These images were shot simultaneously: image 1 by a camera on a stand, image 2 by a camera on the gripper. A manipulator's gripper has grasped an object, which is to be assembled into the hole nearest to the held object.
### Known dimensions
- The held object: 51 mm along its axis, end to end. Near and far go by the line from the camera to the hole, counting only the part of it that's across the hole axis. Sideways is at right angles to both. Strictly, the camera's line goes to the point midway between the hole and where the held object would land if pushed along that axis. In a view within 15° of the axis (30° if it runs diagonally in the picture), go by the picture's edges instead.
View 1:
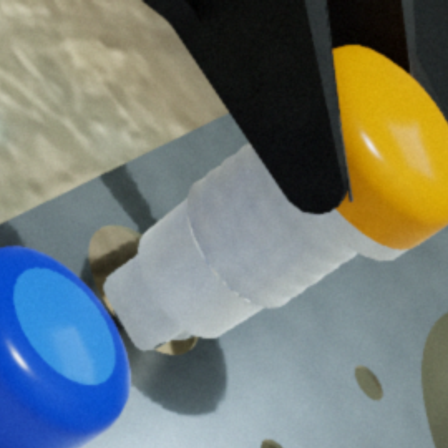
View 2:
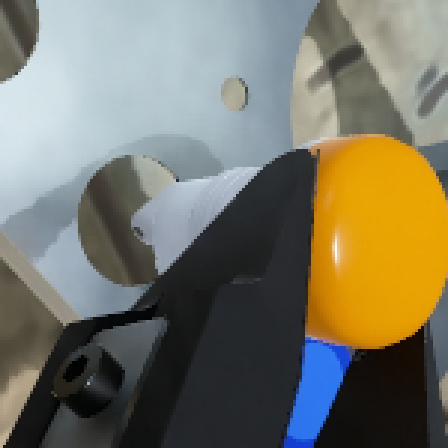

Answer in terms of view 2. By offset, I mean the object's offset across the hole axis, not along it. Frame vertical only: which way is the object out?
Toward the bottom
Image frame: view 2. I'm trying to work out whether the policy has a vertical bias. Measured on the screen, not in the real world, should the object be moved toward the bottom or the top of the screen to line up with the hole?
Top
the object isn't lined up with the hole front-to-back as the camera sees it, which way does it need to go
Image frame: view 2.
forward, toward the camera
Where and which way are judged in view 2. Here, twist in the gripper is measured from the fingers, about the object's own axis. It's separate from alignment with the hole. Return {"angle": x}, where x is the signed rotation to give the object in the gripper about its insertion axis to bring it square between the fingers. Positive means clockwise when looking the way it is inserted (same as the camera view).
{"angle": -12.4}
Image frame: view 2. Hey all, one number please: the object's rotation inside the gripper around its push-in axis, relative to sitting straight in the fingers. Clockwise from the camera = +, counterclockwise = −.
12.4°
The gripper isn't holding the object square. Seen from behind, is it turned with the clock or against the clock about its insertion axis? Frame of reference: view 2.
It's turned with the clock.
